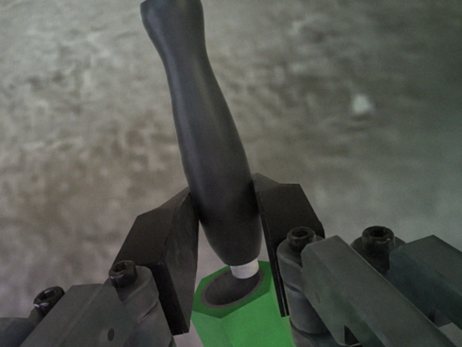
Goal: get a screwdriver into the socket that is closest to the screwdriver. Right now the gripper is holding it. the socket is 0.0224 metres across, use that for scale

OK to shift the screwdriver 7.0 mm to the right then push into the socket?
No. That move goes the wrong way. Tilt the screwdriver's back end 6° to the left and 7° further from the camera, pivoting on its leading end. Shift the screwdriver 7.0 mm to the left. Then slide it straight in.

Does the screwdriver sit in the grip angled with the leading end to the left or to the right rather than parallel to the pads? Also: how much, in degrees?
3° right

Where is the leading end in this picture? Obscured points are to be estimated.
(245, 270)

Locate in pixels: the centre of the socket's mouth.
(231, 284)

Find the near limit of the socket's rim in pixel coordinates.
(237, 300)

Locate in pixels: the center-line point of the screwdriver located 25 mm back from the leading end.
(229, 212)

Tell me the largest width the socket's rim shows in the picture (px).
60

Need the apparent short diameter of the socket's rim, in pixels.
30

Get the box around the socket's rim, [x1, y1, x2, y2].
[204, 267, 259, 305]

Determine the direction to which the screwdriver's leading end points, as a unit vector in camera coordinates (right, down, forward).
[0.25, 0.91, 0.32]

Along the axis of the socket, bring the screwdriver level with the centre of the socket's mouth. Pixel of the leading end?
(248, 277)

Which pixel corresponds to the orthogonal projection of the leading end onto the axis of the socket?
(228, 278)
